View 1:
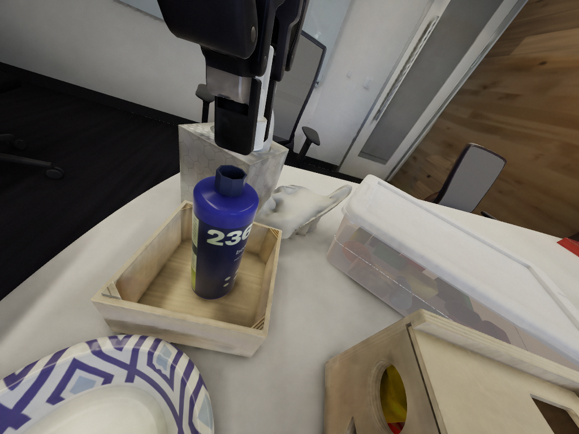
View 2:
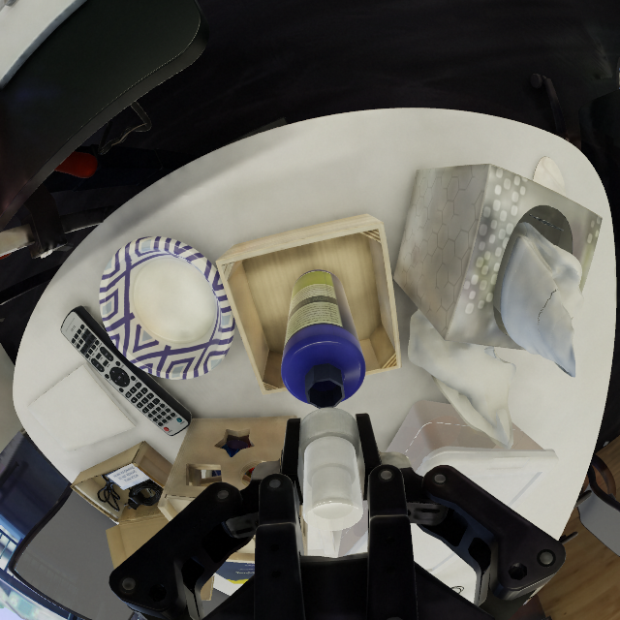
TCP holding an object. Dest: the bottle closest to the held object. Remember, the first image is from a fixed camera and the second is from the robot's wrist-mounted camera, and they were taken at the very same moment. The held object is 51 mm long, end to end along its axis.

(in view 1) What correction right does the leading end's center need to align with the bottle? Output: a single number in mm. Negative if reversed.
-2.9
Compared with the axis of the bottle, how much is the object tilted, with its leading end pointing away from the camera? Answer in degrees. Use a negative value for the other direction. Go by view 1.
-1
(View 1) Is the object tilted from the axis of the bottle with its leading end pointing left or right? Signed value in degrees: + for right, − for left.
4
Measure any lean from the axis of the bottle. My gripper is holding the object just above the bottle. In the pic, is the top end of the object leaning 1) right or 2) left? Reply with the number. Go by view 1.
2
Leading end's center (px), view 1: (242, 141)
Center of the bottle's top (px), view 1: (232, 172)
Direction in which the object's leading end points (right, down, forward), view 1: [-0.26, 0.75, 0.61]
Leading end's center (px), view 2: (328, 429)
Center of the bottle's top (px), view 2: (325, 394)
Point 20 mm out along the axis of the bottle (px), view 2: (327, 419)
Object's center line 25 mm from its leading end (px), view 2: (330, 467)
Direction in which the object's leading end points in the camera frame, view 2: [0.01, -0.32, 0.95]
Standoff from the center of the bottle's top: 24.3 mm
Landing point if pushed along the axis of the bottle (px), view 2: (326, 398)
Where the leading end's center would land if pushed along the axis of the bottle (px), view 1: (236, 173)
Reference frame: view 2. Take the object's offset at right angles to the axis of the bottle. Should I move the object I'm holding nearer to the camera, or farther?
I should move it nearer.
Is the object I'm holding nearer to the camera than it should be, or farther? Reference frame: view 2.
It's farther than it should be.
